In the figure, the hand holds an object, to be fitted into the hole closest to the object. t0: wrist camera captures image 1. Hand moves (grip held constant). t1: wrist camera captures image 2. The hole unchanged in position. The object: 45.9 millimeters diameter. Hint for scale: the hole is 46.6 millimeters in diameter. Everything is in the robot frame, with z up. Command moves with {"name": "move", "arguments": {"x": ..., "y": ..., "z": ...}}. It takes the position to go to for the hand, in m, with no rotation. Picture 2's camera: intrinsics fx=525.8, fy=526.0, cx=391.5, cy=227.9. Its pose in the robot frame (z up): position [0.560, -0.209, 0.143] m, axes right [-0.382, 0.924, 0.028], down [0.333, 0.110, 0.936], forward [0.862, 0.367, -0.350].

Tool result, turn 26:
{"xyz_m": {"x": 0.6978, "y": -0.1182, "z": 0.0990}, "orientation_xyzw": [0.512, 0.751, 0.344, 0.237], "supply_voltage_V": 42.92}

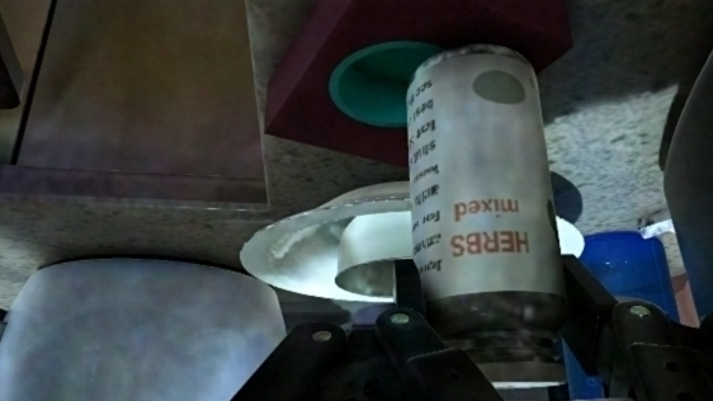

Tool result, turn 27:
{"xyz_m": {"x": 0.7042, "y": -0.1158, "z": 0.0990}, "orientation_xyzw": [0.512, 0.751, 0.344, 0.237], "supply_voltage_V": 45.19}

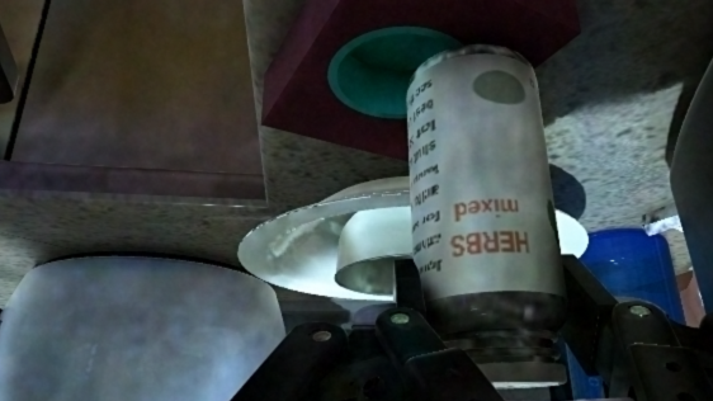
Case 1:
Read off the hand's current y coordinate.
-0.1158 m
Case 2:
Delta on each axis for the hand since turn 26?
{"x": 0.0064, "y": 0.0024, "z": 0.0000}
